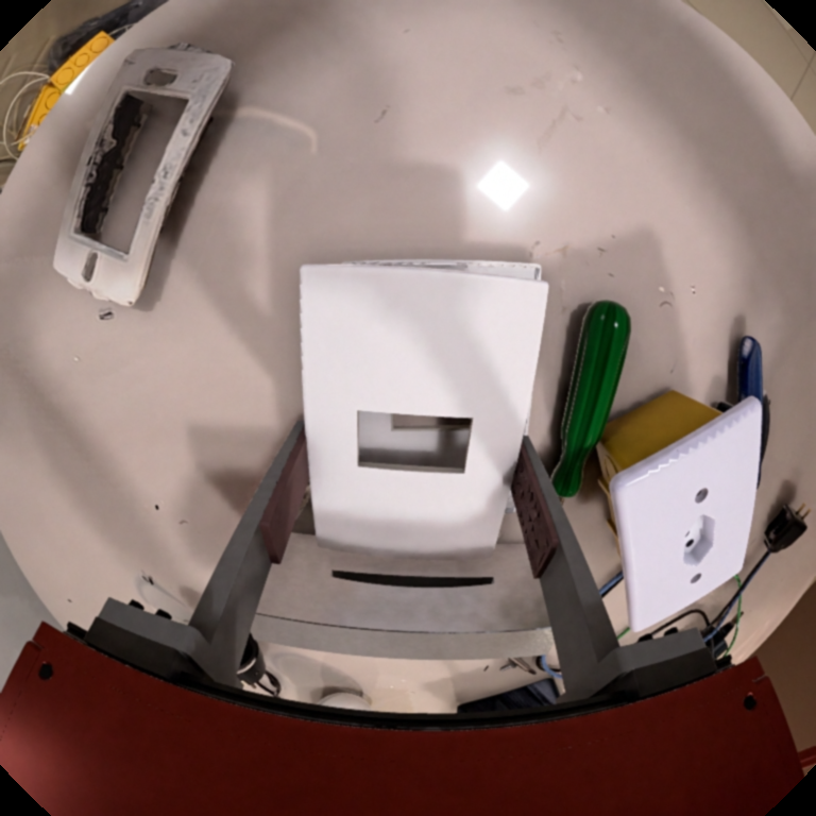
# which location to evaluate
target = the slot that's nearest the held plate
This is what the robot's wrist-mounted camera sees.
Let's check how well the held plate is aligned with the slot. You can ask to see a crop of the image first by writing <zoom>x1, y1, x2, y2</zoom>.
<zoom>150, 200, 580, 630</zoom>
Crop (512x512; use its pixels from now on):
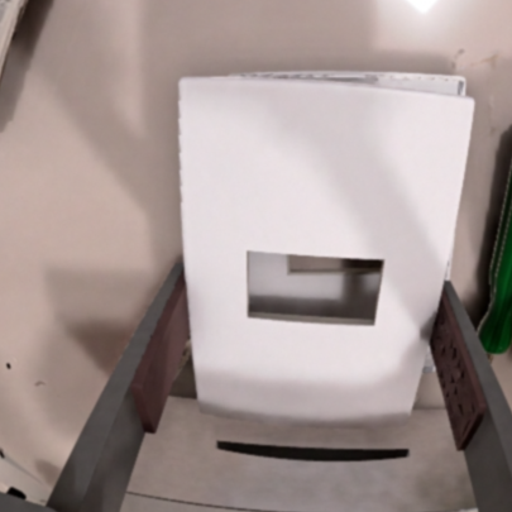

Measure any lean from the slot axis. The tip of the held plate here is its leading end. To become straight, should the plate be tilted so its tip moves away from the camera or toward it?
It should be tilted so its tip moves toward the camera.

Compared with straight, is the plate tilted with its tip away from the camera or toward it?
It's tilted with its tip away from the camera.

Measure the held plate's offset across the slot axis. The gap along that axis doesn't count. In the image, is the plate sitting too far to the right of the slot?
No

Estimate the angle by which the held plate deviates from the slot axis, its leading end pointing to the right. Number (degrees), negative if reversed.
-1

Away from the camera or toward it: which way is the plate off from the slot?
toward

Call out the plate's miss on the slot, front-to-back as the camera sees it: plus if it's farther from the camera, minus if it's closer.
-2.1 mm
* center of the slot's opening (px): (312, 454)
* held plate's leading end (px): (303, 422)
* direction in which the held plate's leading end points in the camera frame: [-0.06, 0.91, 0.41]
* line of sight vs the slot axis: 42°

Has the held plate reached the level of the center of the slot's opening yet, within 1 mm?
no
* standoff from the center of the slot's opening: 20.5 mm
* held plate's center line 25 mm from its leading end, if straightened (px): (305, 371)
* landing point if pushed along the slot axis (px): (301, 457)
